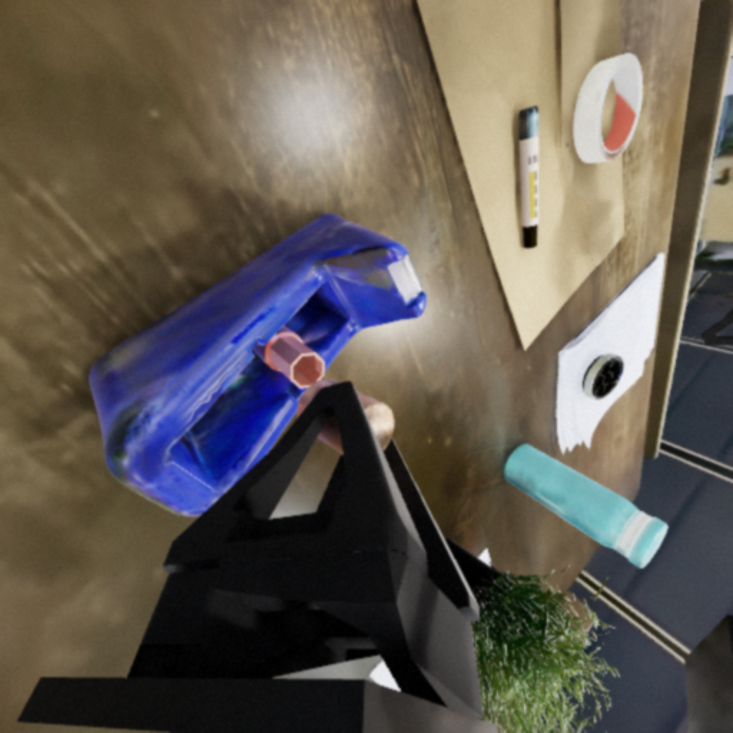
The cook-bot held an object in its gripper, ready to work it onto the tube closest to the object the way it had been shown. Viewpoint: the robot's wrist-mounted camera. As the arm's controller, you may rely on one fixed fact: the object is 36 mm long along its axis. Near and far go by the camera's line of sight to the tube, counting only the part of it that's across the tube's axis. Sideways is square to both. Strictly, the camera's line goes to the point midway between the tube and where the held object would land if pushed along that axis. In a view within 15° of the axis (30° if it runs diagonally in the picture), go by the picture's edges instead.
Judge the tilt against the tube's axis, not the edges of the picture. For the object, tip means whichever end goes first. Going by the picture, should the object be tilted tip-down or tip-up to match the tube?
tip-up
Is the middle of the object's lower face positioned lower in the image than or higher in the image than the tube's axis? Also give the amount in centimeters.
0.89 cm lower
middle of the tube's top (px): (307,370)
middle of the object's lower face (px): (320,405)
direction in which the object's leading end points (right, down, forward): [-0.67, -0.24, 0.70]
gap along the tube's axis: 2.61 cm
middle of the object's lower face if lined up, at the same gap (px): (331,389)
